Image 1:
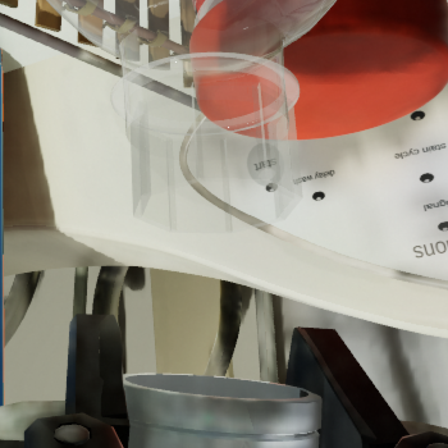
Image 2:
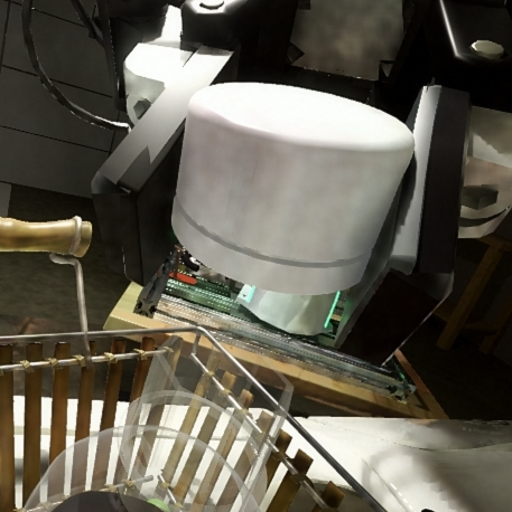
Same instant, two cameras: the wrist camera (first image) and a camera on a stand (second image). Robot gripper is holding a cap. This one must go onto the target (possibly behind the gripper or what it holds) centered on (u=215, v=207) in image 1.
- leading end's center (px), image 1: (215, 385)
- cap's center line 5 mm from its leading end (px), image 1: (213, 419)
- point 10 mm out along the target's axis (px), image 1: (219, 269)
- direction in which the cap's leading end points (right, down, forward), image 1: [0.07, -0.99, 0.09]
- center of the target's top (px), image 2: (224, 369)
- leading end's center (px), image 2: (266, 232)
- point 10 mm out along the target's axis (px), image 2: (242, 322)
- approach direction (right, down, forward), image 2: [-0.27, 0.91, 0.31]
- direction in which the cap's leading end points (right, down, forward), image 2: [-0.10, 0.84, 0.54]
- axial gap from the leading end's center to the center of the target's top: 2.72 cm
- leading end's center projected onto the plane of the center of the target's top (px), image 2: (214, 373)
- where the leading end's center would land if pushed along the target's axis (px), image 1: (204, 214)

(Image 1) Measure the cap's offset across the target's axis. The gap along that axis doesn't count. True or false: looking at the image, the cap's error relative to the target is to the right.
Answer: False

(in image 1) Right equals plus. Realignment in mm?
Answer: 1.7 mm

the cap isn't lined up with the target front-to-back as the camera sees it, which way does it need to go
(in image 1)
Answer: forward, toward the camera

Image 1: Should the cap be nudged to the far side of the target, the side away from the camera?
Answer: No

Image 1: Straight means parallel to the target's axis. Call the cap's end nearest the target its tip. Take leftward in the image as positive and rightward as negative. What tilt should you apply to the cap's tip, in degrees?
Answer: 7°

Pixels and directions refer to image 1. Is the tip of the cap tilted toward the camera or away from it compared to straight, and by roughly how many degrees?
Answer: Toward the camera, 16°

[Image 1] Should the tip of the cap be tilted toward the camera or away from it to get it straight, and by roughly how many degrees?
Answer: Away from the camera, 16°
